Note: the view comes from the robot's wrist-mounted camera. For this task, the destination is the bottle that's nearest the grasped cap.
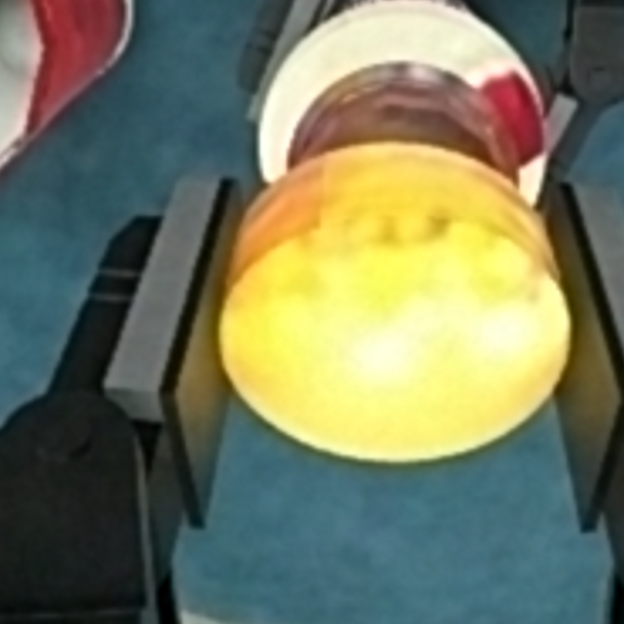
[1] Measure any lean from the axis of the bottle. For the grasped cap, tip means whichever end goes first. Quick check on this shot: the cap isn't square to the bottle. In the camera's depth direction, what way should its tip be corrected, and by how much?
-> Away from the camera, 18°
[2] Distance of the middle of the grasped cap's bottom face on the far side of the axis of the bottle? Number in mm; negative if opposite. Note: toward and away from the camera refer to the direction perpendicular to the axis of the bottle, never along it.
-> 2
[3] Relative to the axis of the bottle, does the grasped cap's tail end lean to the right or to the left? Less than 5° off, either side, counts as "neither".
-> neither
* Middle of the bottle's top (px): [403, 205]
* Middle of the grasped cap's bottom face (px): [390, 269]
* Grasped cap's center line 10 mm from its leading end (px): [391, 322]
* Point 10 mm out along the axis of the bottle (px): [403, 225]
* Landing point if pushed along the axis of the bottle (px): [391, 218]
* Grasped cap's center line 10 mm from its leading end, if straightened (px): [389, 299]
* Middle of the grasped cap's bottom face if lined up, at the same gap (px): [404, 254]
